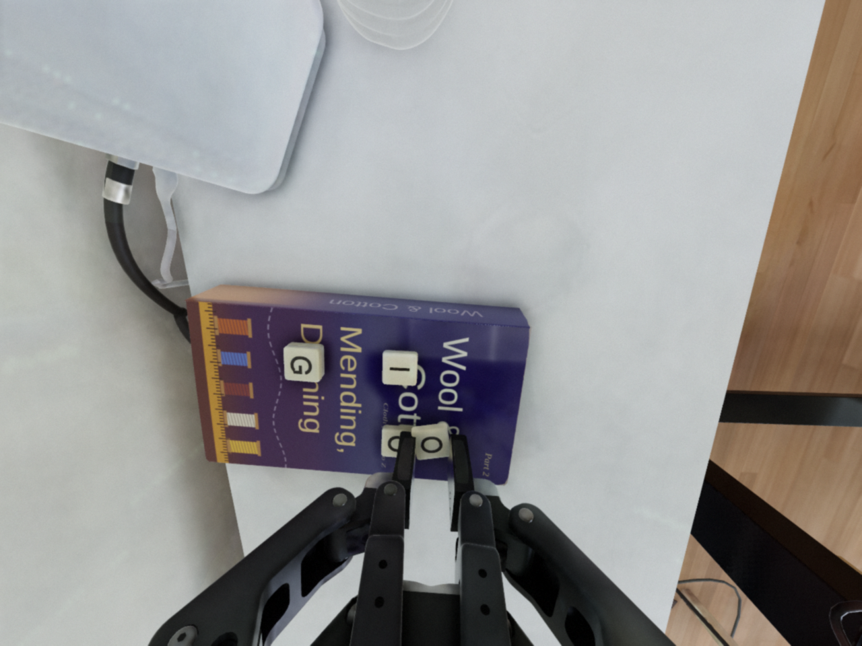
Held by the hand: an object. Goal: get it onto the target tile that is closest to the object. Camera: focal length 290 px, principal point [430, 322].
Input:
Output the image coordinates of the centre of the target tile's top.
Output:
[397, 444]
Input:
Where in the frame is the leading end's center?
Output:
[431, 439]
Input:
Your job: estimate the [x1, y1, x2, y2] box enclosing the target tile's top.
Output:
[380, 428, 414, 459]
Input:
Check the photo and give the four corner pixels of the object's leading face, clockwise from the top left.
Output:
[411, 426], [446, 422], [451, 451], [417, 455]
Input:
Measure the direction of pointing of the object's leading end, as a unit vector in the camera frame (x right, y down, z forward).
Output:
[0.02, -0.31, 0.95]
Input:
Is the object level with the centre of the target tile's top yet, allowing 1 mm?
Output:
No
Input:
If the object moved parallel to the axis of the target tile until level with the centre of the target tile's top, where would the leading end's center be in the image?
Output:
[431, 428]
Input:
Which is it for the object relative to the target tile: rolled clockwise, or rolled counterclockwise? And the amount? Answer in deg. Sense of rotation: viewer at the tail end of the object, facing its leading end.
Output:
Counterclockwise, 14°
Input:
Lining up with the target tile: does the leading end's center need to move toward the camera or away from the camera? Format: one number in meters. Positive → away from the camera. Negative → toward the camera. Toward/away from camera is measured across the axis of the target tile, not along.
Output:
+0.013
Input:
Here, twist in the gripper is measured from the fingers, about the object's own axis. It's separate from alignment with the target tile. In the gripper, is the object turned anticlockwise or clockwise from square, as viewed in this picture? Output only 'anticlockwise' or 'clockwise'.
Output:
anticlockwise
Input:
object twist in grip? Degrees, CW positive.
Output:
-14°
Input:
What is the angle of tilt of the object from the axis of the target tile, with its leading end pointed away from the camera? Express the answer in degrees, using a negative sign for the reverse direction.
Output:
-4
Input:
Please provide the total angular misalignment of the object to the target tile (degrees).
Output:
4°
